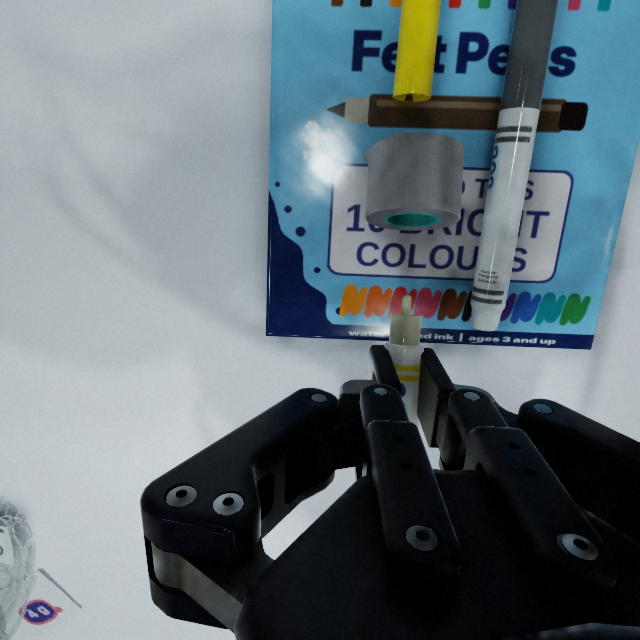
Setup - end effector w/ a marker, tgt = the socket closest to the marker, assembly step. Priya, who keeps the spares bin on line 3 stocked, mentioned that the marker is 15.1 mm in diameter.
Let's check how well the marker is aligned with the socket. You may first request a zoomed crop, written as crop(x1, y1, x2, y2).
crop(210, 140, 500, 430)
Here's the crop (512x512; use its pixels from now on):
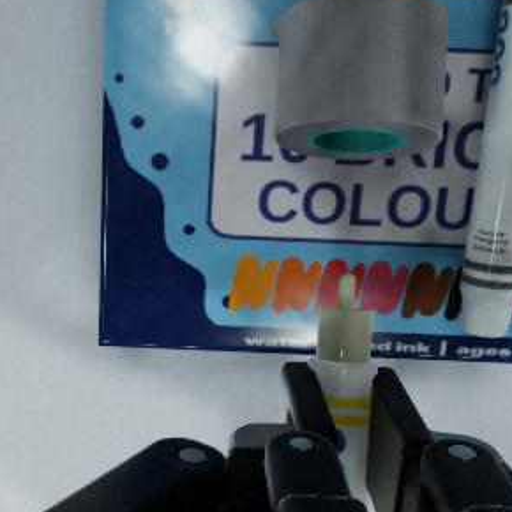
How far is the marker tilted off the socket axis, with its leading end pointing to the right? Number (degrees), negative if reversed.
1
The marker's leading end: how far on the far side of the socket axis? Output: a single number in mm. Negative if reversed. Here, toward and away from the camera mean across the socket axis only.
3.3
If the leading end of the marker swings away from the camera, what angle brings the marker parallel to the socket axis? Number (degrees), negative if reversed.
4
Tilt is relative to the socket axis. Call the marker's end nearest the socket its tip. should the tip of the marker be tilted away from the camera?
yes
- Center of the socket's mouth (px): [356, 141]
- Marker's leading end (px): [348, 272]
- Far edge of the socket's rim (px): [355, 151]
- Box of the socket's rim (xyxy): [313, 130, 399, 151]
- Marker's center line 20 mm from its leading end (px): [342, 364]
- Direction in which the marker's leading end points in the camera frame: [0.05, -1.00, -0.06]
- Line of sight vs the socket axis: 76°
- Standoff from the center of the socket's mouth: 27.6 mm
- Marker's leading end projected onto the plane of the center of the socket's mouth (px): [355, 145]
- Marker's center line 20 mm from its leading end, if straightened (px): [343, 365]
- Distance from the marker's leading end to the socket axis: 3.3 mm
